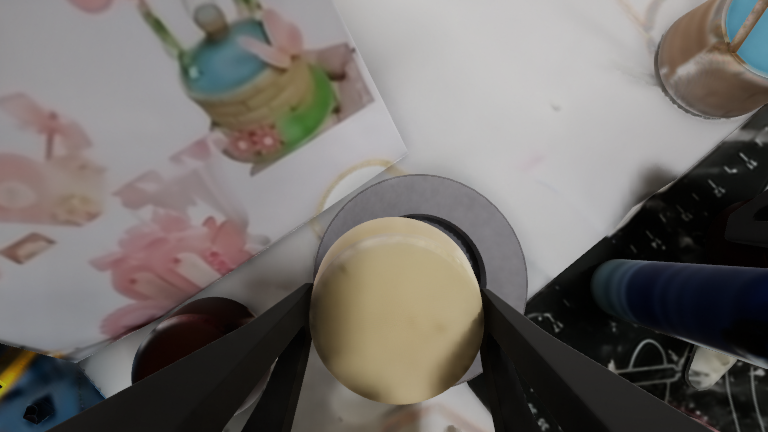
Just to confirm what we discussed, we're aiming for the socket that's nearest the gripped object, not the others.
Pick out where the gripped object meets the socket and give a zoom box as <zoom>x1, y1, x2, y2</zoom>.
<zoom>240, 112, 560, 432</zoom>
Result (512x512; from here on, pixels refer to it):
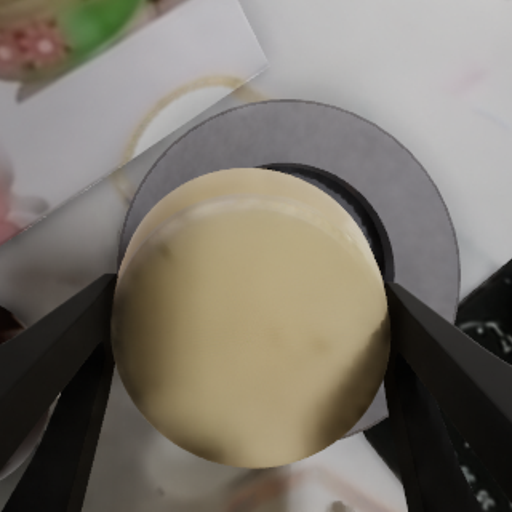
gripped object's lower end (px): [248, 295]
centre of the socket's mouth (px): [286, 267]
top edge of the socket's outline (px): [285, 161]
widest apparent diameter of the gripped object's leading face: 261 px
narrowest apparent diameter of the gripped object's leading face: 250 px
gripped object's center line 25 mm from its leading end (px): [248, 332]
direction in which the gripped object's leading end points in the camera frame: [0.04, -0.05, 1.00]
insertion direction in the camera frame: [0.04, 0.11, 0.99]
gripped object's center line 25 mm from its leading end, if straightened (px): [248, 313]
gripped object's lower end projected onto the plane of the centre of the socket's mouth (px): [248, 280]
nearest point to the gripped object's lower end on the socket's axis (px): [296, 278]

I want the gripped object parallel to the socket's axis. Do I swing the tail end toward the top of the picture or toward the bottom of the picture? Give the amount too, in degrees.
up, 9°

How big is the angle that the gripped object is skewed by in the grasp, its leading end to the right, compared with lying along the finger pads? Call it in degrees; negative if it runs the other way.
0

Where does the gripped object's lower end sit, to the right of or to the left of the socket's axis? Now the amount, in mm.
left, 12.1 mm

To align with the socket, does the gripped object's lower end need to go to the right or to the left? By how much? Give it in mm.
right, 12.1 mm

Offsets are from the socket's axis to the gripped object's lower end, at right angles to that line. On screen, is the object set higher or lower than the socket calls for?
lower

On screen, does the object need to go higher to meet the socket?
Yes
